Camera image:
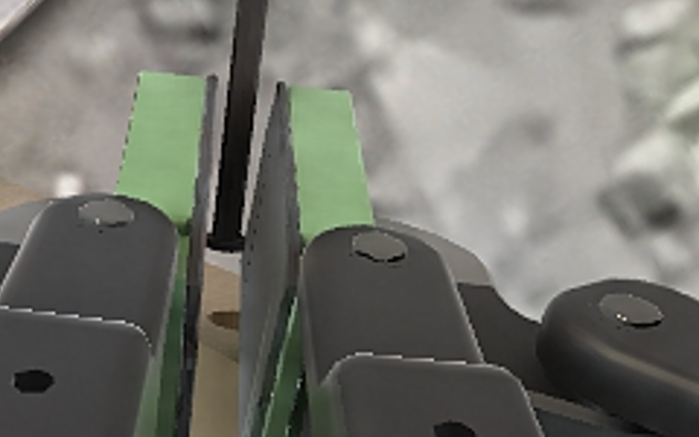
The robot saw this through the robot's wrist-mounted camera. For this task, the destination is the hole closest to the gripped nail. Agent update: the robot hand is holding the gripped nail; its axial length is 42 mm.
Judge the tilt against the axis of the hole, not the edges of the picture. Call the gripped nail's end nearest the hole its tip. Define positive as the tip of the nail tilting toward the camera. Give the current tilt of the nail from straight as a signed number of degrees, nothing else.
-5
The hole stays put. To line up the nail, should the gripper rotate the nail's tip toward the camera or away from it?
Rotate the tip 5° toward the camera.
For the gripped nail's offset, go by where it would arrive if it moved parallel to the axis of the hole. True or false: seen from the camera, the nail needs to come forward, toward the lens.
False
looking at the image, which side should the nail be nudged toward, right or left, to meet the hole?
right
